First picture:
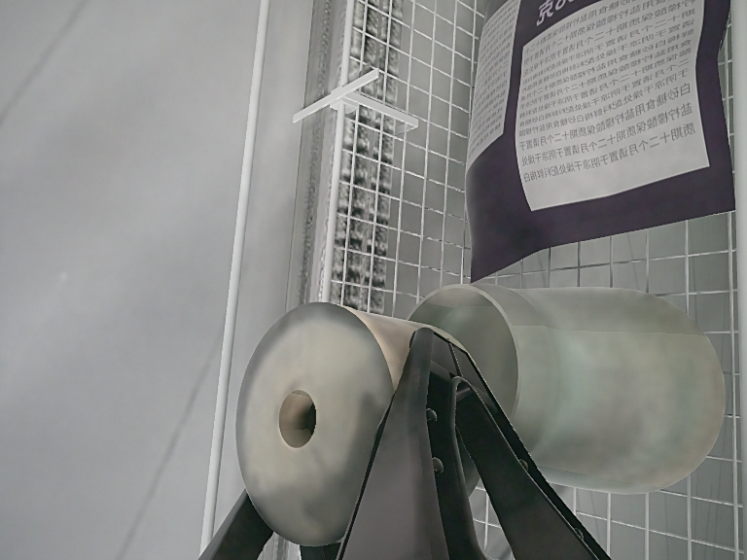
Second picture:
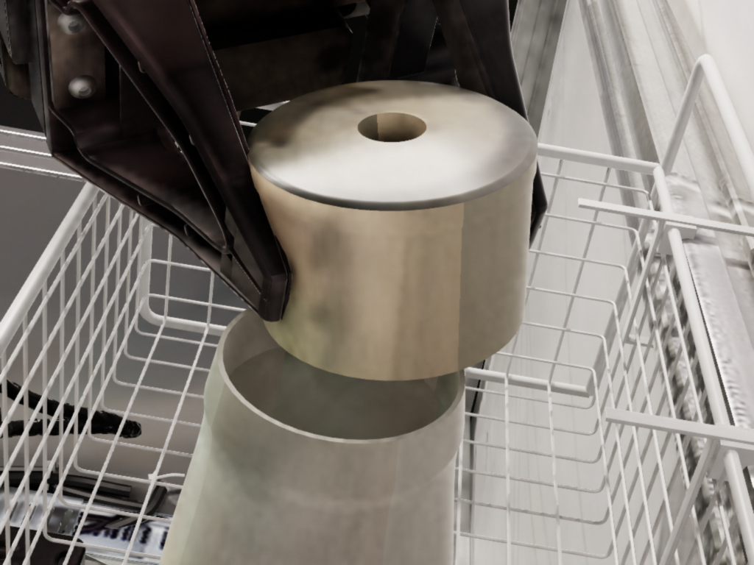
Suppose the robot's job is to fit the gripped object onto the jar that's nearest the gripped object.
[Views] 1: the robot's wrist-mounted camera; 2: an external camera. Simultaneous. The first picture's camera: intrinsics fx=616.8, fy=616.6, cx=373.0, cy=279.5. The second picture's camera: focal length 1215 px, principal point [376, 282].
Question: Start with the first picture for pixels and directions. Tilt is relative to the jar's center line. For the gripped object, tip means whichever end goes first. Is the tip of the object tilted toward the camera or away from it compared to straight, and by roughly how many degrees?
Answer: Away from the camera, 10°
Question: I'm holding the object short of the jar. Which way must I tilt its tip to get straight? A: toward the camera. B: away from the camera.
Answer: A
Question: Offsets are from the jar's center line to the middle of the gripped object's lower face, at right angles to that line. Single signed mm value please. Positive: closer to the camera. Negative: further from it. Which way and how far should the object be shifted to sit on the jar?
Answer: 7.7
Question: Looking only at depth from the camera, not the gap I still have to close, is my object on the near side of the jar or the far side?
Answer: It's on the far side.
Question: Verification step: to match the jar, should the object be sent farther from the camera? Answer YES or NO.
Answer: NO
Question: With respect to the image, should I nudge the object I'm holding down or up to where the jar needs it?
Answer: up
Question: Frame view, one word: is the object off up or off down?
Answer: down
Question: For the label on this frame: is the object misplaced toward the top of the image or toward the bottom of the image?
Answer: Bottom
